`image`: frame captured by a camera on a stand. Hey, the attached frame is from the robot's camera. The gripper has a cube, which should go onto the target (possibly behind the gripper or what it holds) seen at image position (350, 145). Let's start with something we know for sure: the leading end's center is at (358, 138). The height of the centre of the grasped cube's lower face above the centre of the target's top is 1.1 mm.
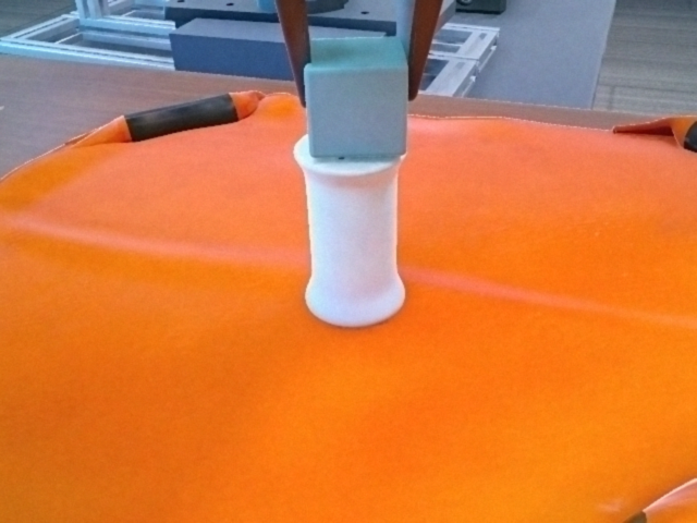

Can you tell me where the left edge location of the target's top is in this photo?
(293, 147)
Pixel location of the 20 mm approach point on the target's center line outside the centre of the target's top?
(347, 69)
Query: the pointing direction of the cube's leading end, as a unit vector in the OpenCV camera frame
[0.03, 0.82, 0.56]
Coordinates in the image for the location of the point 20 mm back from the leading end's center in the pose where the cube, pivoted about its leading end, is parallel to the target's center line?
(355, 62)
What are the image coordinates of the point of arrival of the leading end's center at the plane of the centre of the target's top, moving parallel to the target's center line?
(358, 142)
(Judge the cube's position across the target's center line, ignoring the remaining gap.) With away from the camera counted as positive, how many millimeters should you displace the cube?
-1.4 mm
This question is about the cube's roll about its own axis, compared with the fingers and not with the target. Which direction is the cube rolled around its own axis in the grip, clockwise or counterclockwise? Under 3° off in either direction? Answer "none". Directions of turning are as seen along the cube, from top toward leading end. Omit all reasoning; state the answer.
Clockwise
